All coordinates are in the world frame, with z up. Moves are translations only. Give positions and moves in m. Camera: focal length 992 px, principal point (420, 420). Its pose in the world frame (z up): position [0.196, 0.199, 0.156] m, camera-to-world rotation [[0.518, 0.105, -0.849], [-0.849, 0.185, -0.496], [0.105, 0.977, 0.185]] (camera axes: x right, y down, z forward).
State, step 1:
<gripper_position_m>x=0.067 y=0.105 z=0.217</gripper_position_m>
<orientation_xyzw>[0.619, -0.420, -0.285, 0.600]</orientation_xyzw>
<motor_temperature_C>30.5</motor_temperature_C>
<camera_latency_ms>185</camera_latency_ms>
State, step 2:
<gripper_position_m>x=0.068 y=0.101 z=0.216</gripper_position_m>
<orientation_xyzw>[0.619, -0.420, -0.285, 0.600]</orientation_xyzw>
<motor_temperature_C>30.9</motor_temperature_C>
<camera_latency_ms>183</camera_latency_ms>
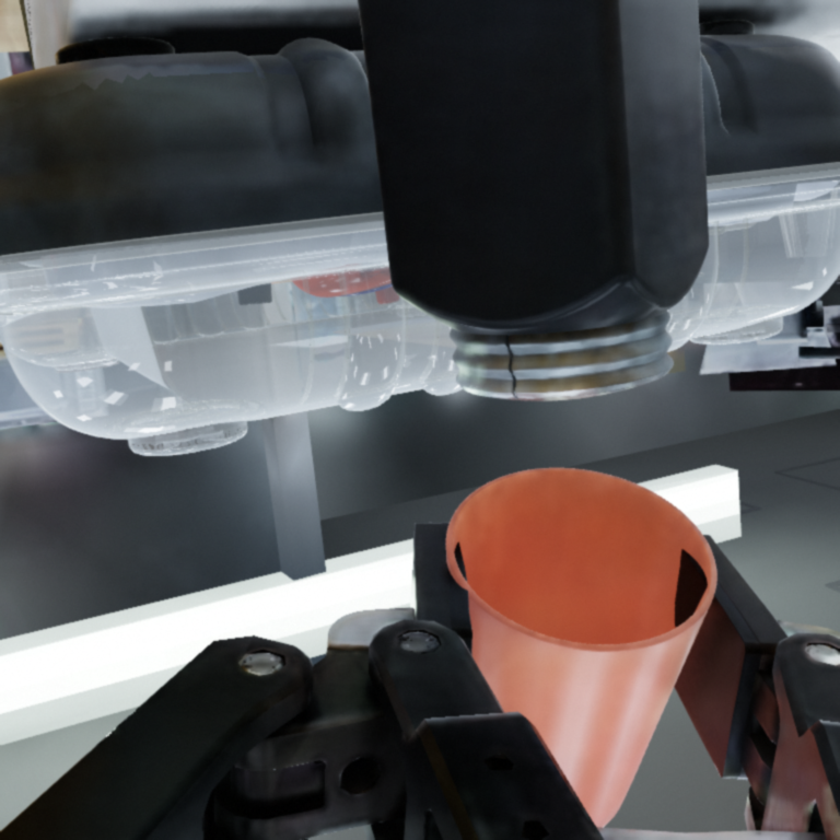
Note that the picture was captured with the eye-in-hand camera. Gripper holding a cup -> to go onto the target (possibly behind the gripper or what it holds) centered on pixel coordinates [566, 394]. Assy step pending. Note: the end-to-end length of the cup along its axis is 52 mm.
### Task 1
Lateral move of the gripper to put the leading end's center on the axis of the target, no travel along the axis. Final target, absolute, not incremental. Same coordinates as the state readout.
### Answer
x=0.069 y=0.102 z=0.216
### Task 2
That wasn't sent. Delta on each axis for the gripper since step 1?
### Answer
x=0.001 y=-0.004 z=-0.001
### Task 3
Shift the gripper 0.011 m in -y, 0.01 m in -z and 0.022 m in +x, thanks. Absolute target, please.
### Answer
x=0.090 y=0.090 z=0.206
